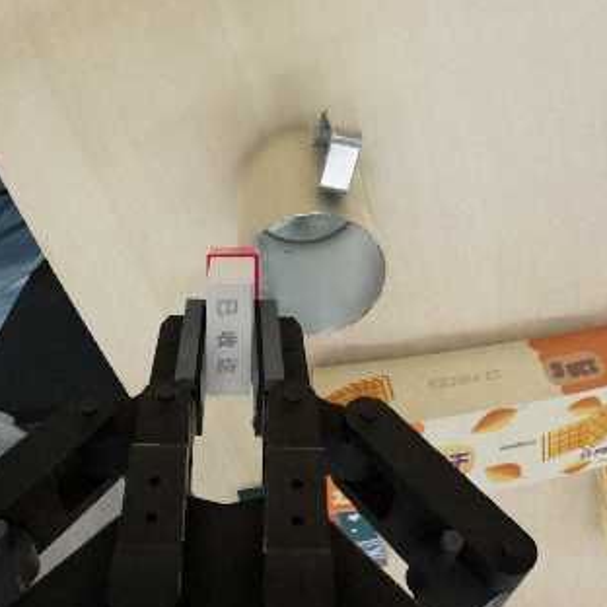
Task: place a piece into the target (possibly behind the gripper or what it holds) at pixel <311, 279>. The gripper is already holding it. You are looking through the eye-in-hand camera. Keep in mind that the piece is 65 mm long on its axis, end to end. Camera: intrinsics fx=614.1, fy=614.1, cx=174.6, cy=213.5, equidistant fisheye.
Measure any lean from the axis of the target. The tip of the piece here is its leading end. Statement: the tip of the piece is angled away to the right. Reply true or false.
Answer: false

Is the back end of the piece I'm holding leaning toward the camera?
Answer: Yes.

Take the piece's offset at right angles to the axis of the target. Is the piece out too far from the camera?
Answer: No

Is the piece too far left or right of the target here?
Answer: left
